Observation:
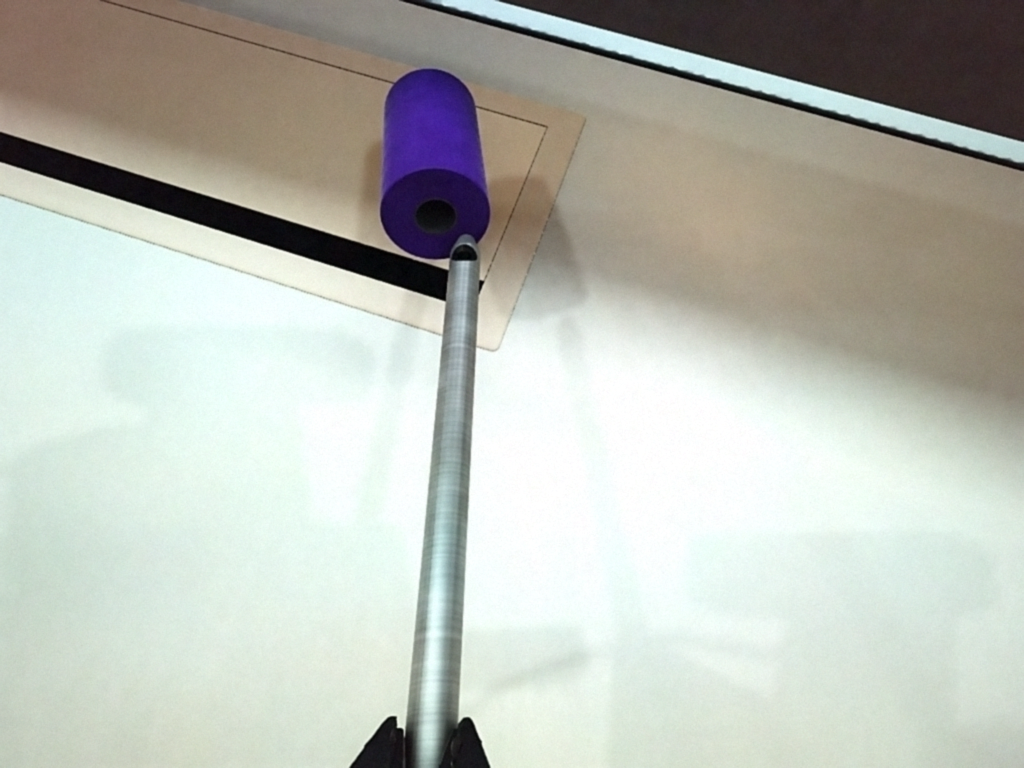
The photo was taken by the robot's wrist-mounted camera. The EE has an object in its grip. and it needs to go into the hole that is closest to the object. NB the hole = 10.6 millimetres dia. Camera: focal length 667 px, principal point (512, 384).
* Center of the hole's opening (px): (435, 216)
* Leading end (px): (466, 240)
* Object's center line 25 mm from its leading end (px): (461, 304)
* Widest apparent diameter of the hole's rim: 40 px
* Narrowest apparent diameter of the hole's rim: 33 px
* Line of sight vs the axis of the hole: 35.0°
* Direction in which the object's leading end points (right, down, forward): [0.00, -0.76, 0.65]
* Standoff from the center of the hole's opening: 0.0054 m
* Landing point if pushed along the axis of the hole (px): (465, 228)
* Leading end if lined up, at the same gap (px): (436, 228)
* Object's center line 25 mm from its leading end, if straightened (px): (472, 303)
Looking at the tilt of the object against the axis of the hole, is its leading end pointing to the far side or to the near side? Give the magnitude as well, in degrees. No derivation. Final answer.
0.5° to the near side
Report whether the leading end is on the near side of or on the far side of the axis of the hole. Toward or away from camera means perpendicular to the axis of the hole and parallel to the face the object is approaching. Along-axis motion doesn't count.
Far side
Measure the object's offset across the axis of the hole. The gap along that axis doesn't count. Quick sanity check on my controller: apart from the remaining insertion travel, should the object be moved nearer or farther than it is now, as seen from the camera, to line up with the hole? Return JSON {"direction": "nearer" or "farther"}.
{"direction": "nearer"}
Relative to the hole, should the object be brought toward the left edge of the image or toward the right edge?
It should be brought toward the left edge.
